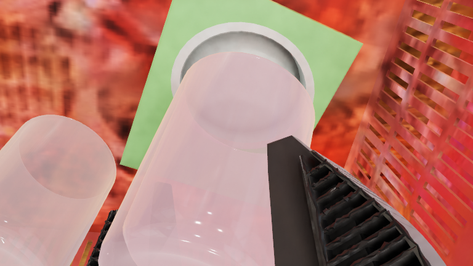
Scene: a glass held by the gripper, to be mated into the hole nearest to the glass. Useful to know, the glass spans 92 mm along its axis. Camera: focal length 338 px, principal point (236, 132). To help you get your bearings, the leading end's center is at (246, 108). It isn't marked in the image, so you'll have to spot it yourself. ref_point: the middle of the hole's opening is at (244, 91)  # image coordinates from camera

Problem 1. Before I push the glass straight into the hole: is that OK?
Not yet. Swing the glass's rear end 19 degrees to the right and 10 degrees nearer to the camera, pivoting on its leading end. Then guide it straight in.
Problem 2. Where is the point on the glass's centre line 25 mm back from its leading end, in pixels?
(235, 142)
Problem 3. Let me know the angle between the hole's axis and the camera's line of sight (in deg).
21
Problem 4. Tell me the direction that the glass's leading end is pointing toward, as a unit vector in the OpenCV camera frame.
[0.22, -0.64, 0.74]
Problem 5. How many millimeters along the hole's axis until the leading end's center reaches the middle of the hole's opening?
23.1 mm
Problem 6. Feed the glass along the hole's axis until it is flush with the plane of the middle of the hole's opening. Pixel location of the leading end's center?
(242, 91)
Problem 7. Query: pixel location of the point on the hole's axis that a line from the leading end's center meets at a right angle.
(248, 108)
